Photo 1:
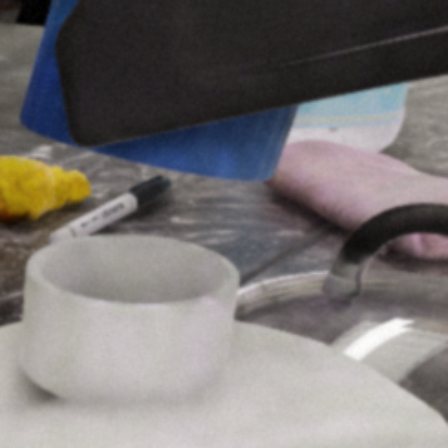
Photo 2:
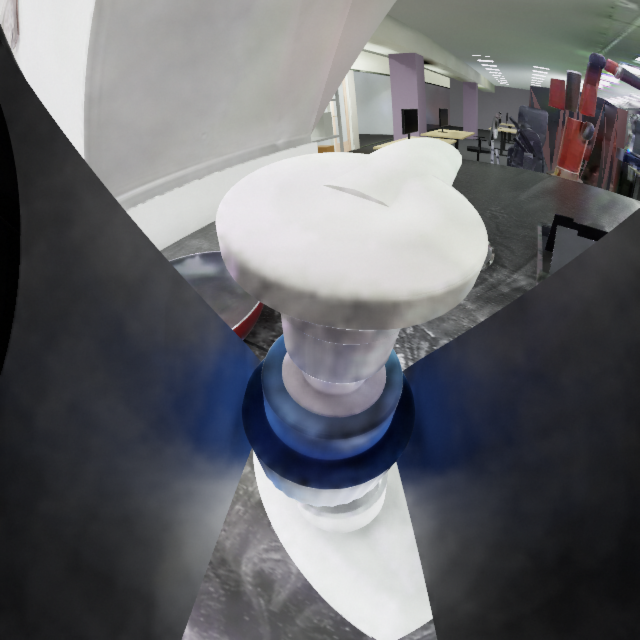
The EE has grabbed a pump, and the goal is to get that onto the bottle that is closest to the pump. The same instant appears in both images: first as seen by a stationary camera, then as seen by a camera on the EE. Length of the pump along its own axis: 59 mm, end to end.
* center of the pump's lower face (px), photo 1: (141, 150)
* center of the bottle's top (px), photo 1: (130, 267)
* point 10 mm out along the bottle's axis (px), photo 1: (138, 191)
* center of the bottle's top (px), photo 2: (337, 472)
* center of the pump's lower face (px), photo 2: (325, 441)
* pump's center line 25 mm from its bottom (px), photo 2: (332, 389)
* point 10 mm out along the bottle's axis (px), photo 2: (334, 454)
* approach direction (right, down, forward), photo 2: [0.10, 0.79, 0.60]
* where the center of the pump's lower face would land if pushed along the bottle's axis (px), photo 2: (330, 471)
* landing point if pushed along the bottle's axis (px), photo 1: (128, 272)

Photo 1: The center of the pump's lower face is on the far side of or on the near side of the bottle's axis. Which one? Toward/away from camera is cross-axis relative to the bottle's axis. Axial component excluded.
near side

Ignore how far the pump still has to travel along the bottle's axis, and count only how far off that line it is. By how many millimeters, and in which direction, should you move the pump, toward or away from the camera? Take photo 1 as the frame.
1.8 mm away from the camera

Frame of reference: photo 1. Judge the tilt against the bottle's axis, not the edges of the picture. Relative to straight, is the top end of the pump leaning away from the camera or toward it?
It leans 9 degrees away from the camera.

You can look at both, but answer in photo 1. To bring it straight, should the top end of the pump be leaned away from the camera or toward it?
Lean it 9 degrees toward the camera.

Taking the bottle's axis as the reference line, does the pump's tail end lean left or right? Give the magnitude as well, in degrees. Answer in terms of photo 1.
11° right
